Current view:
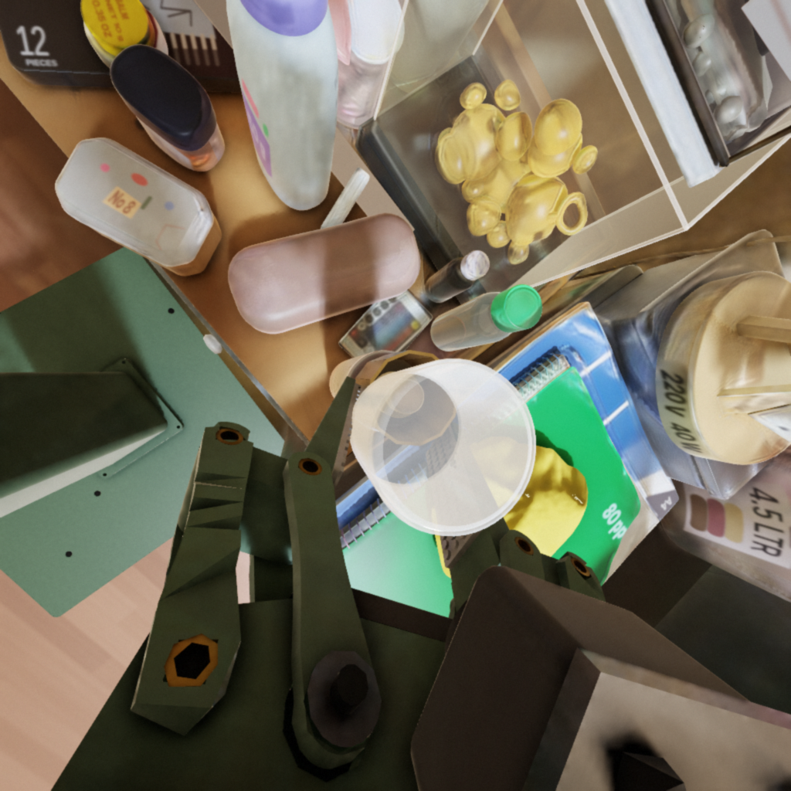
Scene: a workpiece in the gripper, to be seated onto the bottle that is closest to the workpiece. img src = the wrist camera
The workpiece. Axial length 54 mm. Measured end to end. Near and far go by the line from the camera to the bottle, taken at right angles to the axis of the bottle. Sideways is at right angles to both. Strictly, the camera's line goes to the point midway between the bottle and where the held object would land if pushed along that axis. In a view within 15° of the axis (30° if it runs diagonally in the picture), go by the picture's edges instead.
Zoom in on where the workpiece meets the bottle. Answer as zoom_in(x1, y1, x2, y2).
zoom_in(290, 330, 550, 590)
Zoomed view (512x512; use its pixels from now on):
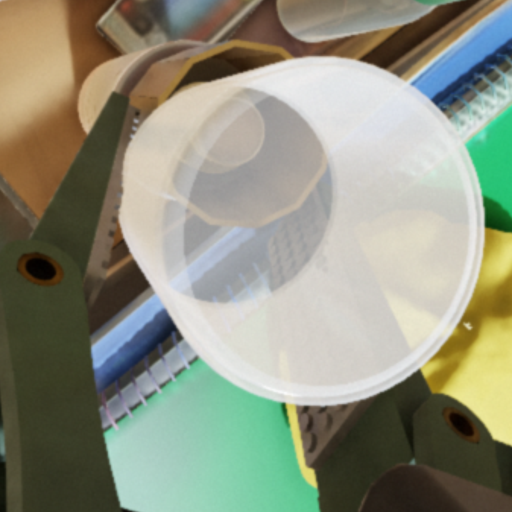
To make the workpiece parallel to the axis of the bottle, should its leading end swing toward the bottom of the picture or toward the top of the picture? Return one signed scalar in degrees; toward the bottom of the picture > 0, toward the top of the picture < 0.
-3
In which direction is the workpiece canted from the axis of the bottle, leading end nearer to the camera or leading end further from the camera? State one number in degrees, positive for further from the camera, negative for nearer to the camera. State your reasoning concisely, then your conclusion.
Leading end at (230, 194)
50 mm back along its center line: (322, 229)
If it were straight, that would be at (339, 256)
The difference has a component of 24.3 px nearer to the camera
At about 6.73 px/mm, that's 24.3 / 6.73 = 3.6 mm
Its back end leans asin(3.6 / 50) = 4° that way, so its leading end points further from the camera
Answer: 4
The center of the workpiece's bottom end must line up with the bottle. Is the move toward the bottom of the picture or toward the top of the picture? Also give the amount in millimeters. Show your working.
Leading end at (230, 194), bottle at (245, 135)
Gap along the axis ≈ 4.5 mm
Pushed straight on, it lands at (224, 190)
Its miss has a component of 59.3 px toward the bottom of the picture
Scale that way ≈ 4.66 px/mm
Offset = 59.3 / 4.66 = 12.7 mm
Answer: up, 12.7 mm
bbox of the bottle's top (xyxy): [153, 41, 332, 227]
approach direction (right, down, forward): [-0.26, -0.07, 0.96]
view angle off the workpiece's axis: 15°
